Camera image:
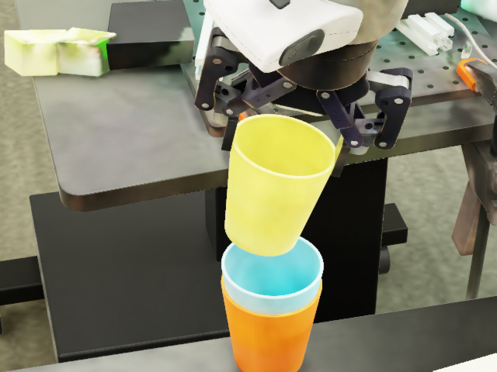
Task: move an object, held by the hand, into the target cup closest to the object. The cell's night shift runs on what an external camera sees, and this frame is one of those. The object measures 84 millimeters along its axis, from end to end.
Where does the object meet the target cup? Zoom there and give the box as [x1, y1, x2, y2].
[100, 80, 360, 340]
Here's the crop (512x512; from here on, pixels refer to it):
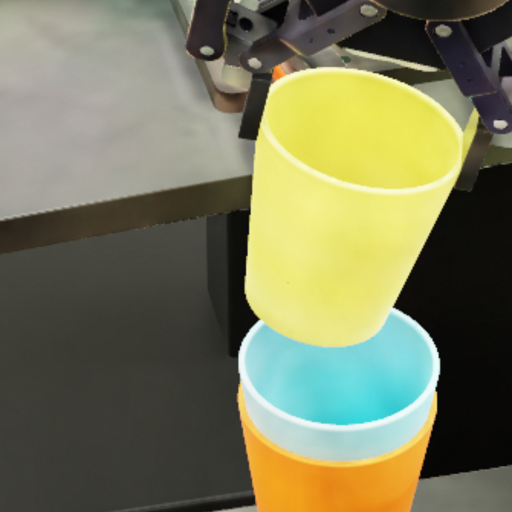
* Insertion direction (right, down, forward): [-0.02, 0.78, 0.62]
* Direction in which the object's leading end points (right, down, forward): [-0.21, 0.79, 0.57]
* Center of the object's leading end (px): x=314, y=302
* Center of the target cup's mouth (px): x=338, y=360
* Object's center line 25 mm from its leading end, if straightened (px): x=316, y=252
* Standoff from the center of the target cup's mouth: 25.4 mm

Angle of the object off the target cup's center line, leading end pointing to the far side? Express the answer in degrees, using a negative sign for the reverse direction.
-3

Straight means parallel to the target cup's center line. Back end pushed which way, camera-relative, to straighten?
Toward the camera.

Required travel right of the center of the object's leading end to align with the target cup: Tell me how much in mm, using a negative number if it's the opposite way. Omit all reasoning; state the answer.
10.1

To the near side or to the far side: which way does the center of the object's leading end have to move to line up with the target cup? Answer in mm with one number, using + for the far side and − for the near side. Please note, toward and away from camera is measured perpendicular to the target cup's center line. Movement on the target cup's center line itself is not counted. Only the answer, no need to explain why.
-4.3

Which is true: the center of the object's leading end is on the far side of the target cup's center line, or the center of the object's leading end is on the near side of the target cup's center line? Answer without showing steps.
Far side
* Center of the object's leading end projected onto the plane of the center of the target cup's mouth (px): x=313, y=352

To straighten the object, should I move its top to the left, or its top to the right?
Top to the left

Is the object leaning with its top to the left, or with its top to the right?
Top to the right
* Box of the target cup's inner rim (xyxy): [246, 300, 432, 423]
